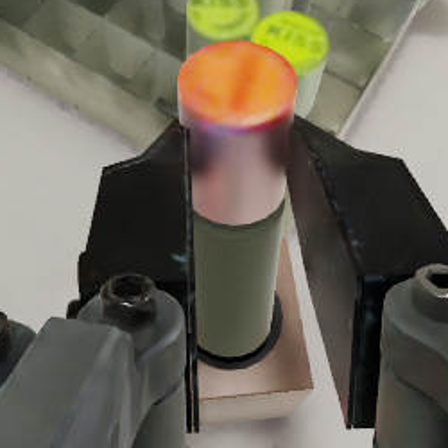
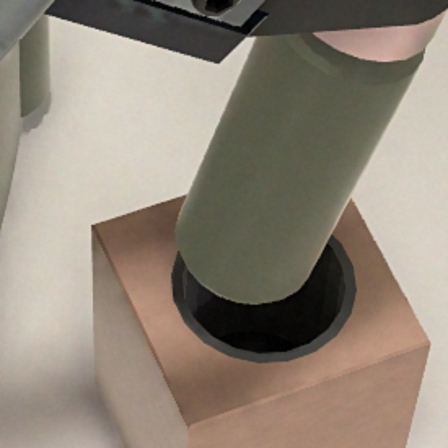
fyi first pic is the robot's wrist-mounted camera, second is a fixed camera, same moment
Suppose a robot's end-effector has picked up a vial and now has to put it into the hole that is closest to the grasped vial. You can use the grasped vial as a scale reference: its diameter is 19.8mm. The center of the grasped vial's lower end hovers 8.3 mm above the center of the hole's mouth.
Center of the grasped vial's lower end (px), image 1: [228, 321]
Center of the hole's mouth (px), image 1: [228, 313]
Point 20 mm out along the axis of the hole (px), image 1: [233, 290]
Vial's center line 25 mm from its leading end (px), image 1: [230, 260]
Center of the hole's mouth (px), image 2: [264, 282]
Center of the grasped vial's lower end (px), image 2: [240, 253]
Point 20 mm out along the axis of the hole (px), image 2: [272, 204]
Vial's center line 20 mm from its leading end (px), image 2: [284, 162]
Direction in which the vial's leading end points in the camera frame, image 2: [-0.33, 0.55, 0.77]
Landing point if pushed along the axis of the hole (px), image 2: [237, 284]
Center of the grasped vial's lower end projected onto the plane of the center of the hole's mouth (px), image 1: [226, 329]

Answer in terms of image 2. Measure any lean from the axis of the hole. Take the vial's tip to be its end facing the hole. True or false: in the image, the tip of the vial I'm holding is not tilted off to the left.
False

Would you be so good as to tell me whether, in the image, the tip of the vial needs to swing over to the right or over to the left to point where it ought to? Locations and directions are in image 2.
It needs to swing 13.6° over to the right.

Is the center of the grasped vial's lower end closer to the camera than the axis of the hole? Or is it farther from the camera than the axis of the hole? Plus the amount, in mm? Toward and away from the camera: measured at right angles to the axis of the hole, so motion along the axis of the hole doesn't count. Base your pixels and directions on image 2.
0.8 mm closer

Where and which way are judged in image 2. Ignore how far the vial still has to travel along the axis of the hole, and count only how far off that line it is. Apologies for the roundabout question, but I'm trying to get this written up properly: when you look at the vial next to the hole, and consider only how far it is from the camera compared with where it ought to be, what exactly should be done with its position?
Move it farther from the camera

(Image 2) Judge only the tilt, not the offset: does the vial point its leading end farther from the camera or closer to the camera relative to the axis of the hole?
Closer

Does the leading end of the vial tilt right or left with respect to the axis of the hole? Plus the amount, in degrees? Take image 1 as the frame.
1.3 degrees right

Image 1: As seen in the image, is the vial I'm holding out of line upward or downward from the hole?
downward

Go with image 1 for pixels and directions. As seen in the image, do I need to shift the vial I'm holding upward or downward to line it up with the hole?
upward
